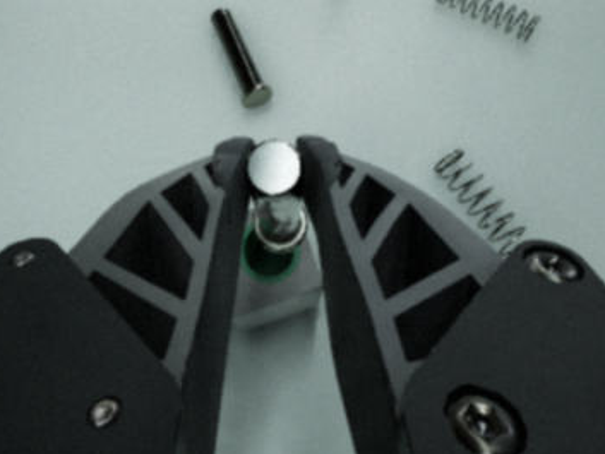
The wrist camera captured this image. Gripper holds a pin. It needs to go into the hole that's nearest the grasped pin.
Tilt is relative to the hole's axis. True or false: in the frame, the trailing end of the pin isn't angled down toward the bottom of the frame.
False
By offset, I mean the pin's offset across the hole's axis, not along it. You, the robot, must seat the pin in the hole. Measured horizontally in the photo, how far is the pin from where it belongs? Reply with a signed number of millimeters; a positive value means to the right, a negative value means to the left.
+4.3 mm
